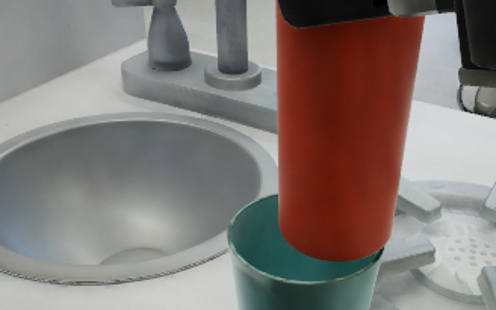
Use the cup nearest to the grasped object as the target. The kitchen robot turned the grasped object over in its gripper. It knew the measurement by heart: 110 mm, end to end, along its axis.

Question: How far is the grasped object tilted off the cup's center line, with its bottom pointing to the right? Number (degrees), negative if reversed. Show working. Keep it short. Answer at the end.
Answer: Bottom at (335, 225)
50 mm back along its center line: (346, 68)
If it were straight, that would be at (350, 63)
The difference has a component of 3.6 px to the left
At about 4.0 px/mm, that's 3.6 / 4.0 = 0.9 mm
Its top leans asin(0.9 / 50) = 1° that way, so its bottom points to the right
Answer: 1

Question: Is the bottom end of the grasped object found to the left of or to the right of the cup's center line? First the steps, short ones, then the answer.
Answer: Bottom at (335, 225), cup at (306, 232)
Gap along the axis ≈ 2.0 mm
Pushed straight in, it lands at (335, 230)
Its miss has a component of 27.9 px to the right
Scale that way ≈ 3.32 px/mm
Offset = 27.9 / 3.32 = 8.4 mm
Answer: Right

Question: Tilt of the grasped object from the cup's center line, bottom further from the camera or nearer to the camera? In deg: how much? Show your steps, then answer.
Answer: If it were straight, the grasped object would be seen about 55° from end-on
It's seen about 51° from end-on
Its top leans 55 - 51 = 4° nearer to the camera, so its bottom points further from the camera
Answer: Further, 4 degrees

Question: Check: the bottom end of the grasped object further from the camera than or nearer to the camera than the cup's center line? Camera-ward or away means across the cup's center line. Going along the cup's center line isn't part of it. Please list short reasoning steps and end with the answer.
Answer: Bottom at (335, 225), cup at (306, 232)
Gap along the axis ≈ 2.0 mm
Pushed straight in, it lands at (335, 230)
Its miss has a component of 3.8 px further from the camera
Scale that way ≈ 1.94 px/mm
Offset = 3.8 / 1.94 = 2.0 mm
Answer: Further
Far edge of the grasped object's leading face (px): (336, 191)
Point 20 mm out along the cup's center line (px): (310, 174)
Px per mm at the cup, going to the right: 3.3
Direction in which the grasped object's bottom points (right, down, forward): [-0.04, 0.76, 0.65]
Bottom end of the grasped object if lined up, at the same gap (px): (307, 226)
